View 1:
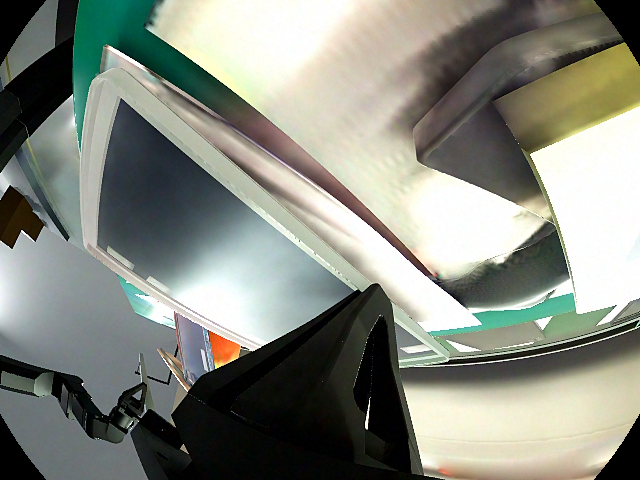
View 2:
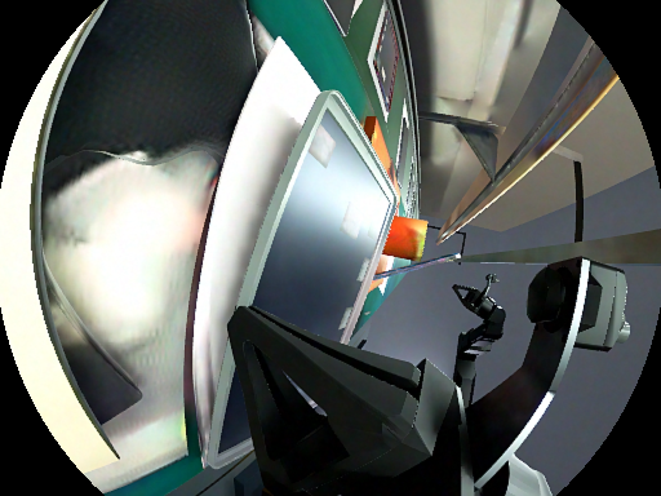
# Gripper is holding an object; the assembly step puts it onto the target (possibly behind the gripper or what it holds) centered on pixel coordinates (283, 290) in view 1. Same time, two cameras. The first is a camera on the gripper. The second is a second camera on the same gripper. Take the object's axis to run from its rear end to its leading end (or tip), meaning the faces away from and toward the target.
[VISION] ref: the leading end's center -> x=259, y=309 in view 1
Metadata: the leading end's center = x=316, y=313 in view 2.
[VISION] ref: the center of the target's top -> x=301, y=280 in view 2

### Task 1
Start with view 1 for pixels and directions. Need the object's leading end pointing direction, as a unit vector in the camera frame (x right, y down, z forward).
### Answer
[0.17, -0.75, 0.63]
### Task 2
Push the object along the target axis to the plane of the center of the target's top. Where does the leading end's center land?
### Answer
x=268, y=278
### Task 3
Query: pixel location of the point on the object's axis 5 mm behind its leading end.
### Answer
x=257, y=316
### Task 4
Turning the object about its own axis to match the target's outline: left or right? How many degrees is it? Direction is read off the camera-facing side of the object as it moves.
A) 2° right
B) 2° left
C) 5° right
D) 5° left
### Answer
D
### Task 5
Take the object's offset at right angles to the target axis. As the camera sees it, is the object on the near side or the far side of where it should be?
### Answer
the near side
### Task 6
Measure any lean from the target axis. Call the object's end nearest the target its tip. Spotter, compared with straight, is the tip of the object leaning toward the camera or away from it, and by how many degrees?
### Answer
Away from the camera, 9°
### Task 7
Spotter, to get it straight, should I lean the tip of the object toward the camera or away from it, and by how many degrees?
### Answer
Toward the camera, 9°
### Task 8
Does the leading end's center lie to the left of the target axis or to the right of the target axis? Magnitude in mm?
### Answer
left, 12.7 mm
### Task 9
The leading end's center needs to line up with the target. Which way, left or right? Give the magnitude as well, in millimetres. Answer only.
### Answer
right, 12.7 mm
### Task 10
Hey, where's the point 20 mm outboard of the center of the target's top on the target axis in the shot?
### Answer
x=277, y=315
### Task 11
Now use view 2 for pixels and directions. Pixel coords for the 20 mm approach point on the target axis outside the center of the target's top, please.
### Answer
x=323, y=286
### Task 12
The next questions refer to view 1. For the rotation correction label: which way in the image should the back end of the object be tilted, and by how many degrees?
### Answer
Right, 2°
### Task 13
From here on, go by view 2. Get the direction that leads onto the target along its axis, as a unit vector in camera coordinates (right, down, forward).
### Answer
[-0.91, -0.20, 0.37]
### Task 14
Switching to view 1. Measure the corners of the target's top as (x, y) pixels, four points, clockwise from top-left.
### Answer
x=97, y=42, x=484, y=323, x=328, y=336, x=109, y=239
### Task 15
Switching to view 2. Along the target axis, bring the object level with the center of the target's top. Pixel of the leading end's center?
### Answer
x=291, y=304
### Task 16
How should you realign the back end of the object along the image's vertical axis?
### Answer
Tilt it up
